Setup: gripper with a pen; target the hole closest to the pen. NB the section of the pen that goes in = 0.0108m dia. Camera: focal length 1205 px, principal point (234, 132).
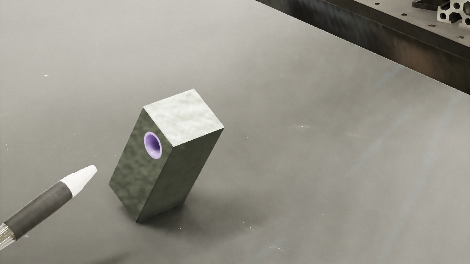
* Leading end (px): (94, 167)
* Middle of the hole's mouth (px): (152, 145)
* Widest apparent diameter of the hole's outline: 23 px
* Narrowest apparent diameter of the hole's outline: 13 px
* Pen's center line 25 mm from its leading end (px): (55, 197)
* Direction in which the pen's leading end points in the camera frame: [0.70, -0.55, 0.46]
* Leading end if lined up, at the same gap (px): (99, 165)
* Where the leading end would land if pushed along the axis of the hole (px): (147, 147)

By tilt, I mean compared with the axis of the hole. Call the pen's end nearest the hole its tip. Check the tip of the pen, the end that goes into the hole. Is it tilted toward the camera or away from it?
Toward the camera

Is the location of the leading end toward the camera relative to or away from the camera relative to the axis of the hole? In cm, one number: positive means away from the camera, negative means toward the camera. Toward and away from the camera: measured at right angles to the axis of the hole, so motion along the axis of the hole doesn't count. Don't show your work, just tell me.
0.5

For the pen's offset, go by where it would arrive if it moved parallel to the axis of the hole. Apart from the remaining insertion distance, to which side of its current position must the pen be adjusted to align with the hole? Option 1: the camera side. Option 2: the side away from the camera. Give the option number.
1

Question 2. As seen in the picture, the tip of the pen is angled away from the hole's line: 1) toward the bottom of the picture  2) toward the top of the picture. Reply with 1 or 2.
2

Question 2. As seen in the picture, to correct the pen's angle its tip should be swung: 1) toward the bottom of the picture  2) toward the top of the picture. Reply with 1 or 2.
1
